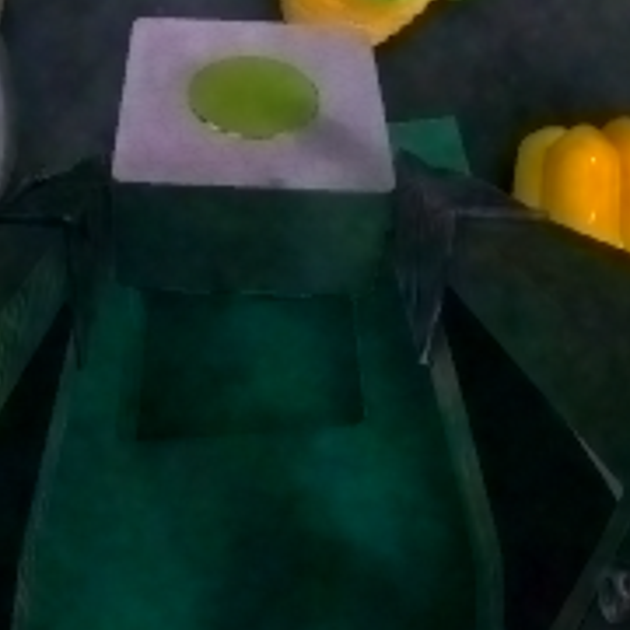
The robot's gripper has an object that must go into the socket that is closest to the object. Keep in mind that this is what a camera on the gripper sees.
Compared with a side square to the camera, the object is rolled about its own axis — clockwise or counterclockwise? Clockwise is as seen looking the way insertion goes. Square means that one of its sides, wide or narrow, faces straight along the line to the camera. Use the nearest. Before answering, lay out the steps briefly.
Across its leading end, its midline runs from x=125, y=198 to x=362, y=207
Square to the camera, that would run from x=126, y=193 to x=363, y=213
So it's rolled about 3° counterclockwise
Answer: counterclockwise
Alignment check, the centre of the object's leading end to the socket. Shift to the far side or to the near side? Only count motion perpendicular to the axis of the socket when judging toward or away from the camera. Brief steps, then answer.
Leading end at x=244, y=203, socket at x=239, y=337
Gap along the axis ≈ 18.7 mm
Pushed straight in, it lands at x=259, y=286
Its miss has a component of 46.6 px to the far side
Scale that way ≈ 4.55 px/mm
Offset = 46.6 / 4.55 = 10.2 mm
Answer: near side
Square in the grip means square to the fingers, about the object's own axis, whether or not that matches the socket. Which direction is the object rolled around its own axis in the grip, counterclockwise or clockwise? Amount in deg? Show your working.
Across its leading end, its midline runs from x=125, y=198 to x=362, y=207
Square in the fingers, that would run from x=125, y=199 to x=362, y=206
So it's rolled about 1° clockwise
Answer: clockwise, 1°
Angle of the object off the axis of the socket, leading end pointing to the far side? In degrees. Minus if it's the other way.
4
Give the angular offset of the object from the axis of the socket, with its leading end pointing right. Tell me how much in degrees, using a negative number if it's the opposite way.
-10
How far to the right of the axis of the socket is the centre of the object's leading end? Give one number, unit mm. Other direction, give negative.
4.6
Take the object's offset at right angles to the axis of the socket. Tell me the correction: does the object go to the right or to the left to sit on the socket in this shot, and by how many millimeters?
To the left, 4.6 millimeters
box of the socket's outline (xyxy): [113, 242, 367, 442]
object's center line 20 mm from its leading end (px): x=252, y=101
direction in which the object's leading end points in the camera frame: [-0.01, 0.77, 0.64]
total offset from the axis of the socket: 11.2 mm
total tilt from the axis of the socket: 11°
